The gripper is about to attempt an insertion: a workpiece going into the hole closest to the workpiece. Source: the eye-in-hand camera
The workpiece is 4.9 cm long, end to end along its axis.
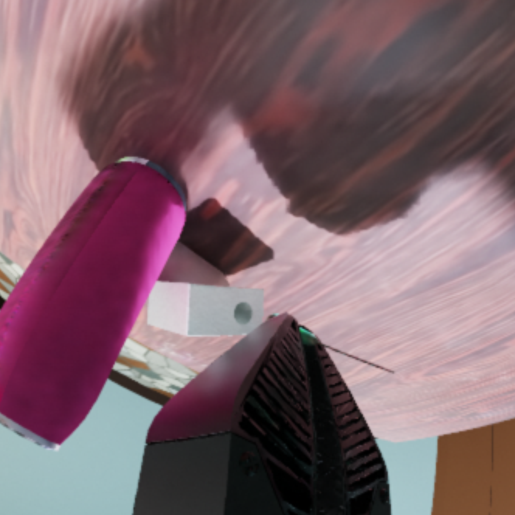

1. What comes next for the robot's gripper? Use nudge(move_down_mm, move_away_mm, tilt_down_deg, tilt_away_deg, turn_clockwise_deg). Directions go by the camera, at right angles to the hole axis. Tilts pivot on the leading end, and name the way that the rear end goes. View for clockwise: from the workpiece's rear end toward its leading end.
nudge(-2.1, 5.0, -11, 6, 0)
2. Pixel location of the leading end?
(273, 322)
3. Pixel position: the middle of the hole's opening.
(243, 313)
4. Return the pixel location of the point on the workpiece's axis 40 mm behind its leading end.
(364, 362)
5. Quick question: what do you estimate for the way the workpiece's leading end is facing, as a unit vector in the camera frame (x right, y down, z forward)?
[-0.58, 0.03, 0.81]
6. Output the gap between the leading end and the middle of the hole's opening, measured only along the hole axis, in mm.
22.8 mm
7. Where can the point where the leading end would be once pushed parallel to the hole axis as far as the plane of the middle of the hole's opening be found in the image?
(232, 317)
